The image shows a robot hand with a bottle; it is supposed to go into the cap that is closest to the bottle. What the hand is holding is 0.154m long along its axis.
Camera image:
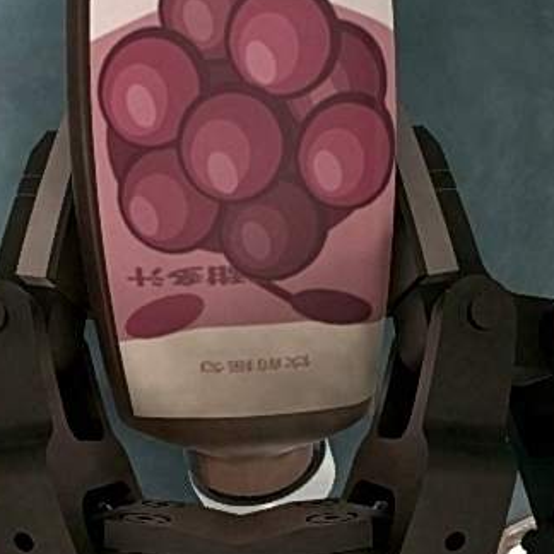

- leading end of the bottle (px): (248, 447)
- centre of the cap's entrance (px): (256, 454)
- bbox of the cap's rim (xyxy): [195, 415, 319, 501]
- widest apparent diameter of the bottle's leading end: 129 px
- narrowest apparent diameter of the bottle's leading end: 89 px
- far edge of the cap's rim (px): (241, 420)
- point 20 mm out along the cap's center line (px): (236, 406)
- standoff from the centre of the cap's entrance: 6.6 mm
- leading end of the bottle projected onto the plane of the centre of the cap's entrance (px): (254, 462)
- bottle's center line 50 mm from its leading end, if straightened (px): (188, 293)
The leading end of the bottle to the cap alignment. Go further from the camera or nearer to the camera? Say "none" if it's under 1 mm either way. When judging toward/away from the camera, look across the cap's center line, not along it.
further
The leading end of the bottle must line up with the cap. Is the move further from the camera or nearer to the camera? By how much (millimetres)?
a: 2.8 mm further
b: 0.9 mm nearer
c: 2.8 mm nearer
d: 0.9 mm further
a
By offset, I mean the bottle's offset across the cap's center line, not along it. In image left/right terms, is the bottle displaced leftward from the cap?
Yes
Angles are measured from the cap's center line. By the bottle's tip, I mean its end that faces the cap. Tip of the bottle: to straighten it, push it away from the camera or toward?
Toward
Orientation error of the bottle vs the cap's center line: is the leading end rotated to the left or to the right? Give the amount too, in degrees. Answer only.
left, 12.0°
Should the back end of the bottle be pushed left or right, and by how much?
Left, 12.0°
